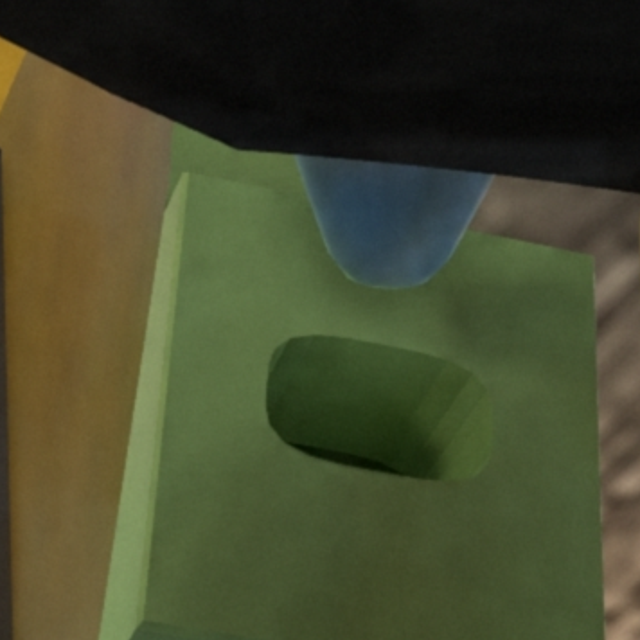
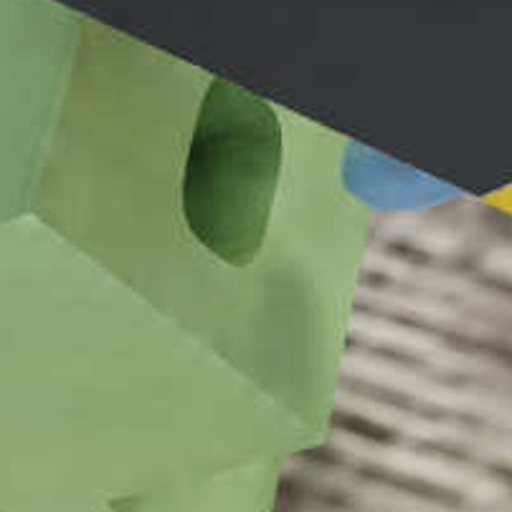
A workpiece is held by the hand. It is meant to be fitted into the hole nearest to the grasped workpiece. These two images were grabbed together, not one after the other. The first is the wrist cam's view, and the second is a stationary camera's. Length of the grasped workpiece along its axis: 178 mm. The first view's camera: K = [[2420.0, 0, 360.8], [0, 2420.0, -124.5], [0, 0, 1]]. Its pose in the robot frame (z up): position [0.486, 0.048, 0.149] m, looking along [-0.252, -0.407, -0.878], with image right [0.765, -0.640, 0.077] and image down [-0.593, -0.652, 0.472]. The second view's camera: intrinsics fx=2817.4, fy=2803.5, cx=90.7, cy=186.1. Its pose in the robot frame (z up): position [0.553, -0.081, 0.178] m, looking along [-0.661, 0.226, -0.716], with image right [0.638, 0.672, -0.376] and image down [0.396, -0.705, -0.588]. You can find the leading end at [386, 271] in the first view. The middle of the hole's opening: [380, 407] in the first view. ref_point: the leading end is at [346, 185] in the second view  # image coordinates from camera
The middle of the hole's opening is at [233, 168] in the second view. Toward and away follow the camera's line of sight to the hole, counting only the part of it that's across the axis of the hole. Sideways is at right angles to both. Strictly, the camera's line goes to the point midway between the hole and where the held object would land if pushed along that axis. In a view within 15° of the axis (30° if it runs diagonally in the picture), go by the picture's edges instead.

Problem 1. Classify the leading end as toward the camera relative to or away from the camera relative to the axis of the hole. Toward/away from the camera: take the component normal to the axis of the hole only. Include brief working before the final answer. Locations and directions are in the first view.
The first view: leading end at [386, 271], hole at [380, 407]
The second view: leading end at [346, 185], hole at [233, 168]
Let g be the gap along the axis, d the offset away from the first view's camera, and s the offset to the right in the first view
s ≈ -3.9 mm
In the first view it looks 6.6 mm out along the axis: 0.55 g + 0.84 d + 0.02 s = 6.6
In the second view it looks 6.8 mm out along the axis: 0.78 g + 0.19 d - 0.59 s = 6.8
Solving: g = 4.6 mm, d = 5.0 mm
Answer: away
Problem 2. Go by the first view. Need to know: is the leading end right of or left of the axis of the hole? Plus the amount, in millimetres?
left, 3.9 mm
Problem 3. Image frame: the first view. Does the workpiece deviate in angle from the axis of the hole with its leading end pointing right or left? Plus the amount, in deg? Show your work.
Leading end at [386, 271]
10 mm back along its center line: [395, 167]
If it were straight, that would be at [441, 180]
The difference has a component of 46.1 px left
At about 18.03 px/mm, that's 46.1 / 18.03 = 2.6 mm
Its tail end leans asin(2.6 / 10) = 15° that way, so its leading end points right
Answer: right, 15°
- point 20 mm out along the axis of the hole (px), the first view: [497, 228]
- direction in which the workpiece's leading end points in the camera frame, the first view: [-0.04, 0.70, 0.72]
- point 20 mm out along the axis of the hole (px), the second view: [469, 83]
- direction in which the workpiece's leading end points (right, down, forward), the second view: [-0.77, 0.44, 0.47]
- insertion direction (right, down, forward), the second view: [-0.71, 0.26, 0.66]
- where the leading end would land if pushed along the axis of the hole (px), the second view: [296, 202]
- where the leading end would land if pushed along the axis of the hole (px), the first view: [363, 309]
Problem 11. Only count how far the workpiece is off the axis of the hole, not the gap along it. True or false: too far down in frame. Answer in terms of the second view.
True
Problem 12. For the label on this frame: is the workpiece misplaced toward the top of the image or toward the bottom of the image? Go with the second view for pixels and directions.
Bottom
